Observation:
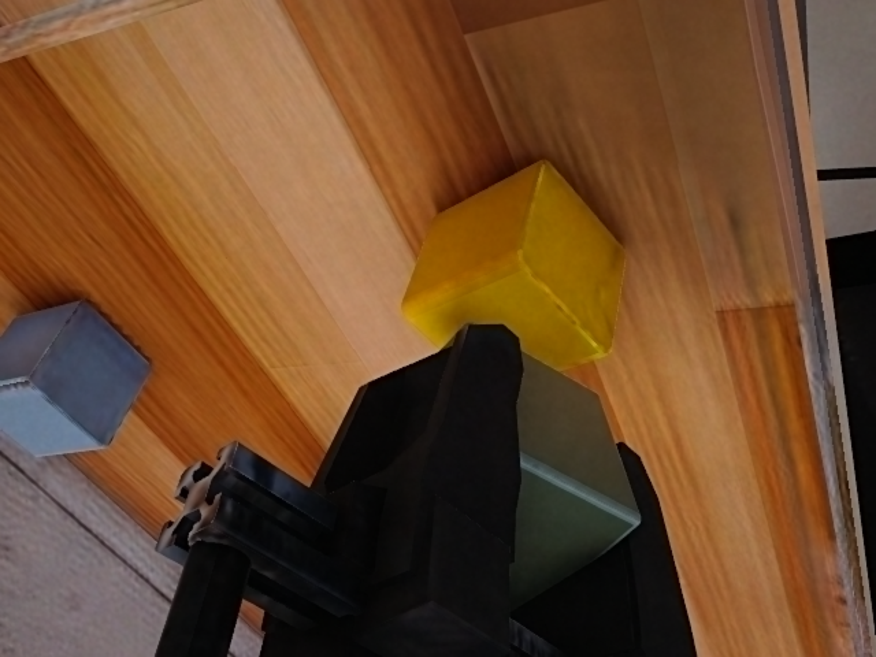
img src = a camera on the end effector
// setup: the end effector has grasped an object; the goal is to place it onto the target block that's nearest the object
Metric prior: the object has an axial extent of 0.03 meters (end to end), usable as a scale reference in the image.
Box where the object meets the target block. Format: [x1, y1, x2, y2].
[300, 190, 680, 570]
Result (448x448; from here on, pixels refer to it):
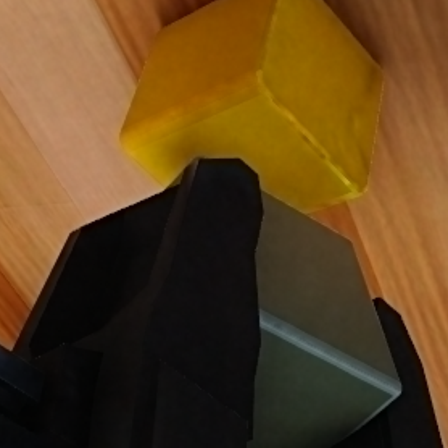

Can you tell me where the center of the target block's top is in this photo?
(238, 172)

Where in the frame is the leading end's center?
(215, 261)

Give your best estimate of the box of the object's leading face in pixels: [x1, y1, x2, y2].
[76, 145, 355, 359]

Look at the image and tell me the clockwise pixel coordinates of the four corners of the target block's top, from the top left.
(114, 147), (257, 82), (367, 198), (223, 247)

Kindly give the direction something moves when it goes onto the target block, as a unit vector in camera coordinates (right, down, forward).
[0.24, -0.73, 0.64]

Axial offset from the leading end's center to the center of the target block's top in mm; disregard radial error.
18 mm

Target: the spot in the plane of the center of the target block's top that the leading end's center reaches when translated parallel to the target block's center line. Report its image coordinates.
(238, 170)

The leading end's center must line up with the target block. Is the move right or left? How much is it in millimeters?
0 mm

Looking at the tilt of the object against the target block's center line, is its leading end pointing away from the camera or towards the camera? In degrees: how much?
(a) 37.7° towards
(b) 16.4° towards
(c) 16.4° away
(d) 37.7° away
c

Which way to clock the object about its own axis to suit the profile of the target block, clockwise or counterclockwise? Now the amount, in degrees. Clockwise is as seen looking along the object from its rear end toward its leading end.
clockwise, 13.0°

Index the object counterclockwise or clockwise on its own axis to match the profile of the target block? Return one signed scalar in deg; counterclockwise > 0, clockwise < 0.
-13.0

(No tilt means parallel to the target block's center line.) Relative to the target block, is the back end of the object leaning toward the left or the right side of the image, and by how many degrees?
Toward the right side, 15.5 degrees

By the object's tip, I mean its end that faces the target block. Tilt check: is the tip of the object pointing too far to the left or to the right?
left
